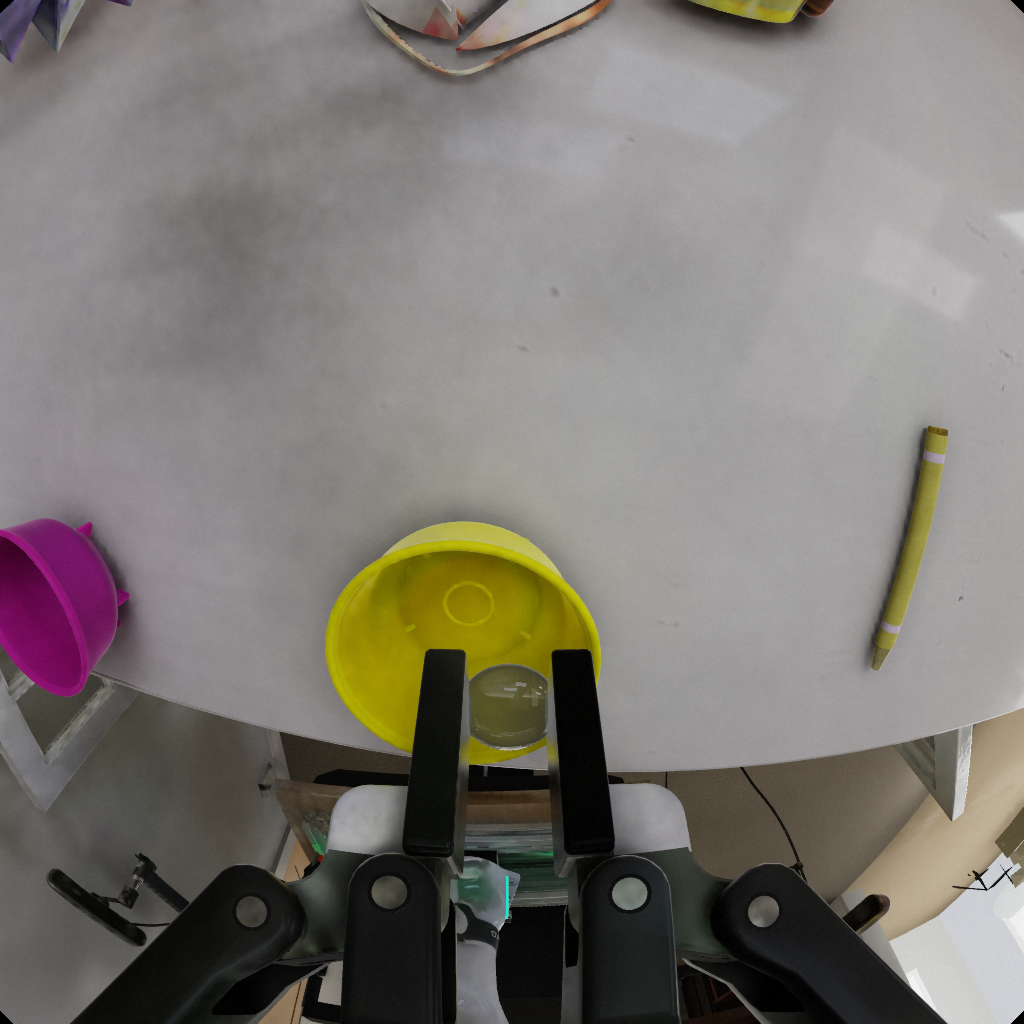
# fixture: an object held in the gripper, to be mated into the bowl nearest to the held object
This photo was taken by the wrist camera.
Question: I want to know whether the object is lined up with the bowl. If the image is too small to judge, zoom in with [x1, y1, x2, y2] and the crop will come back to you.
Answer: [140, 400, 750, 1010]
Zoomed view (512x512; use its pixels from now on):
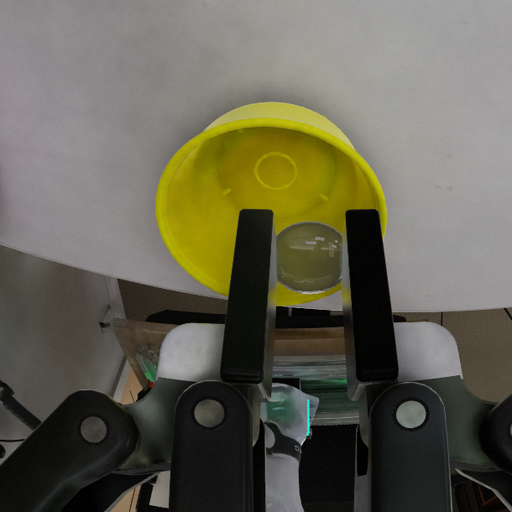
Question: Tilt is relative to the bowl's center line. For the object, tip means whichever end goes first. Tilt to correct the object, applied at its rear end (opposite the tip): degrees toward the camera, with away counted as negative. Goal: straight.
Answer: -10°
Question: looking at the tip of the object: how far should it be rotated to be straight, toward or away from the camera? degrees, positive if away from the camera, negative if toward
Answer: -10°
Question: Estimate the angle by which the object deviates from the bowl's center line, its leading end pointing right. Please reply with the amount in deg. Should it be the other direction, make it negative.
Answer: 1
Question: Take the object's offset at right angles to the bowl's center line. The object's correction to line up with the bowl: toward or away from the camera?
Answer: Toward
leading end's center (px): (309, 252)
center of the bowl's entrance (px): (269, 228)
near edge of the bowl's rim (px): (270, 127)
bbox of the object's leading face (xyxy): [270, 218, 347, 283]
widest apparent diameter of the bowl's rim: 219 px
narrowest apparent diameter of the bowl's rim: 174 px
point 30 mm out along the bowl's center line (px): (259, 319)
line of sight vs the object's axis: 30°
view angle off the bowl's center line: 38°
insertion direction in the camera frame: [-0.02, -0.32, 0.95]
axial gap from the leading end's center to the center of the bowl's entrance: 6 mm
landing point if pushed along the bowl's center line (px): (309, 236)
